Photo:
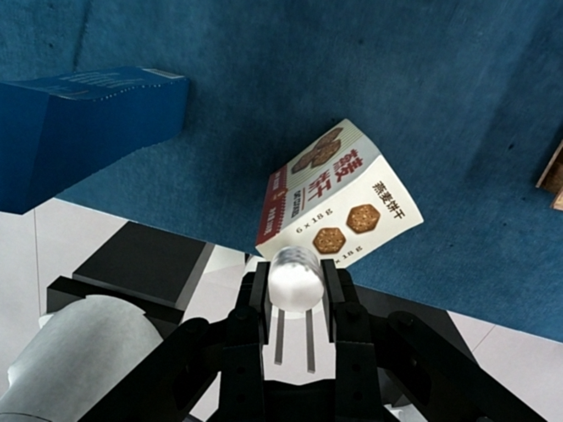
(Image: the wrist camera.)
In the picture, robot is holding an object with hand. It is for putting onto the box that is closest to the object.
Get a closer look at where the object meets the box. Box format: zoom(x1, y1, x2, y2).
zoom(170, 120, 360, 310)
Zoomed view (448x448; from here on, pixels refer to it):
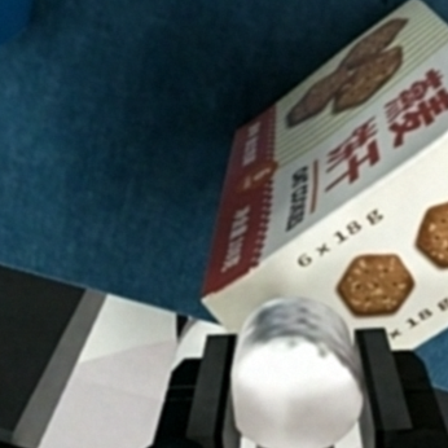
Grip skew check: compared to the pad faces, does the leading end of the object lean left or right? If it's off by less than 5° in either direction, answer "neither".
neither
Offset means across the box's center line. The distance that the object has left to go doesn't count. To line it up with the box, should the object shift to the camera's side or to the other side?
the other side
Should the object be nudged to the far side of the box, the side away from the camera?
Yes
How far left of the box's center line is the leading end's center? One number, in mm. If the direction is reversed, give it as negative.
15.1
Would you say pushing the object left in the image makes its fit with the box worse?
Yes
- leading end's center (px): (295, 342)
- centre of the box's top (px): (354, 300)
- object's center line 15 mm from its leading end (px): (293, 384)
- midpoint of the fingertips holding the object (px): (298, 383)
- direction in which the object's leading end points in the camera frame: [0.06, -0.43, 0.90]
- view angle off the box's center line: 32°
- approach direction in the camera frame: [0.05, -0.43, 0.90]
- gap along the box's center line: 30.6 mm
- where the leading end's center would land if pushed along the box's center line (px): (296, 274)
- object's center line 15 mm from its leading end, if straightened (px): (295, 384)
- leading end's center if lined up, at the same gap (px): (363, 371)
